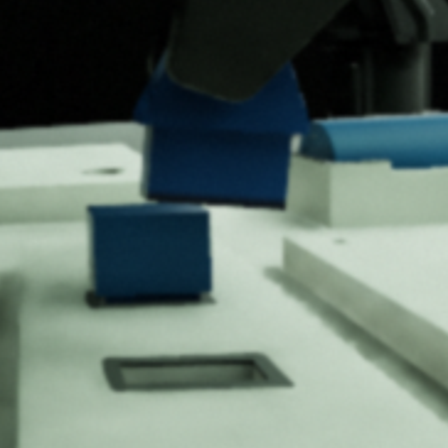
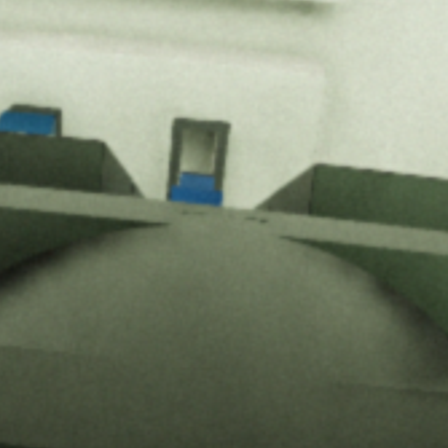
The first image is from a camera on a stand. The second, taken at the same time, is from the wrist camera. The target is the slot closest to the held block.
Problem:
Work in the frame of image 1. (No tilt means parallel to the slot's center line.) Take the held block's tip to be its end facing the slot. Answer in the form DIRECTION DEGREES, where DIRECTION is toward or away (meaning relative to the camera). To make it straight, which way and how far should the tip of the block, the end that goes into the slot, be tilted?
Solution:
away 2

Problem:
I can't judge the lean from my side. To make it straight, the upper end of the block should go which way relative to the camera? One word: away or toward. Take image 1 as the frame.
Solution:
toward

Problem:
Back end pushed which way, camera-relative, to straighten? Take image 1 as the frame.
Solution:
Toward the camera.

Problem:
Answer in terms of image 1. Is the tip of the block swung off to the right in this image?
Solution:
No.

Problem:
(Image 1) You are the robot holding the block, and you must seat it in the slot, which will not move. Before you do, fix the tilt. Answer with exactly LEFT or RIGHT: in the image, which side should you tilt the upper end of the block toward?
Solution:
LEFT

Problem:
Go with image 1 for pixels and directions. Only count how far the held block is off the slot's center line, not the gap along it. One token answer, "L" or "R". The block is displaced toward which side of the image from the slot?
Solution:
R

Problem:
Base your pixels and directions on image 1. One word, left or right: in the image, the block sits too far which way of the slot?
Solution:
right

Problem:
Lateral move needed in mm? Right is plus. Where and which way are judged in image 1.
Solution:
-3.2 mm

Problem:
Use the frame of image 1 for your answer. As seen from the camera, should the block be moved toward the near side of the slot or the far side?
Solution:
near

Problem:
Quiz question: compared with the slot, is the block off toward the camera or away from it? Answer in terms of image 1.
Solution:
Away from it
